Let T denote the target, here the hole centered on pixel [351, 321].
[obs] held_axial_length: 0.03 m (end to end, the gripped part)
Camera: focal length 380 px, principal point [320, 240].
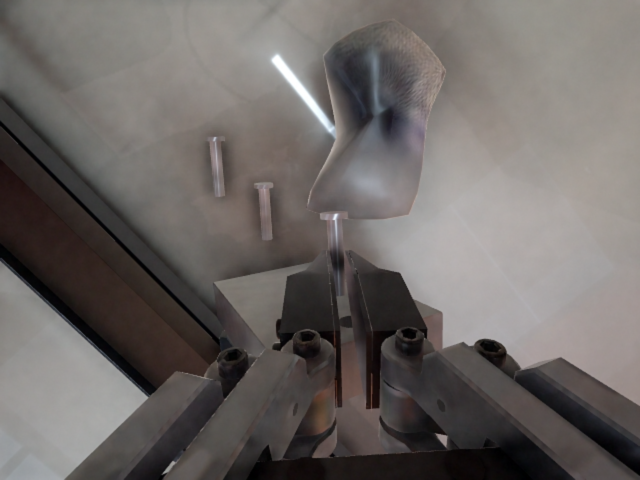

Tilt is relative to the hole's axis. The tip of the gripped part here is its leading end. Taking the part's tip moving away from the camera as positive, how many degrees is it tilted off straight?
-3°
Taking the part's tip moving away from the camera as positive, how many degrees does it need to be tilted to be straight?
3°
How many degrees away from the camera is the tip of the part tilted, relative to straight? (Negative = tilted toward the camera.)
-3°
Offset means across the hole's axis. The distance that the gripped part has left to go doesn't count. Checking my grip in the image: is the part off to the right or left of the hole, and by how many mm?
Left, 3.9 mm
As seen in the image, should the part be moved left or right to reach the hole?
Right
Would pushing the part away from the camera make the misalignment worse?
Yes
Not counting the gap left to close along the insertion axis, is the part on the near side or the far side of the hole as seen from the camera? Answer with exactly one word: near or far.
far
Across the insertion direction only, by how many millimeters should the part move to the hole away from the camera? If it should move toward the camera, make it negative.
-9.5 mm
